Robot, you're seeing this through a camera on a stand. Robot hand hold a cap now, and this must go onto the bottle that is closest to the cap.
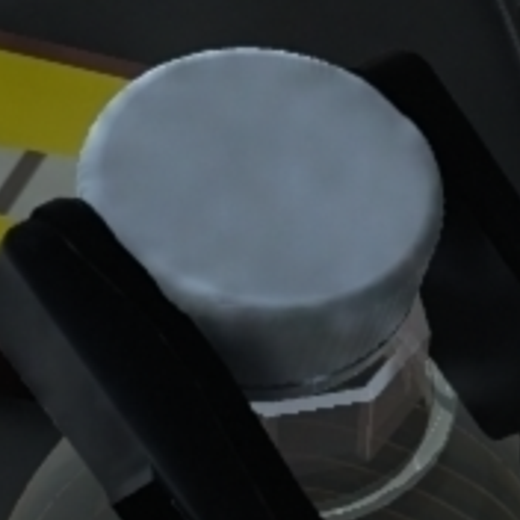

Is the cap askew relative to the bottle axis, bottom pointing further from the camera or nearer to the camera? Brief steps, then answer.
Bottom at (254, 261)
10 mm back along its center line: (267, 200)
If it were straight, that would be at (252, 186)
The difference has a component of 12.2 px nearer to the camera
At about 8.58 px/mm, that's 12.2 / 8.58 = 1.4 mm
Its top leans asin(1.4 / 10) = 8° that way, so its bottom points further from the camera
Answer: further
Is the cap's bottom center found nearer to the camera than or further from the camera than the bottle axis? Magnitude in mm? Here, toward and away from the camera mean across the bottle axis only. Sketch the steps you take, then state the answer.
Bottom at (254, 261), bottle at (301, 313)
Gap along the axis ≈ 4.5 mm
Pushed straight on, it lands at (254, 292)
Its miss has a component of 21.2 px further from the camera
Scale that way ≈ 8.43 px/mm
Offset = 21.2 / 8.43 = 2.5 mm
Answer: 2.5 mm further
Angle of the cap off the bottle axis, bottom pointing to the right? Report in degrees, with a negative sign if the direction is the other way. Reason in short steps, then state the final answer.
Bottom at (254, 261)
10 mm back along its center line: (267, 200)
If it were straight, that would be at (252, 186)
The difference has a component of 15.2 px to the right
At about 12.72 px/mm, that's 15.2 / 12.72 = 1.2 mm
Its top leans asin(1.2 / 10) = 7° that way, so its bottom points to the left
Answer: -7
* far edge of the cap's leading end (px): (258, 135)
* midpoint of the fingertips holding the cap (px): (196, 161)
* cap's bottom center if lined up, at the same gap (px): (302, 282)
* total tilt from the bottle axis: 11°
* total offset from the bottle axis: 4.8 mm
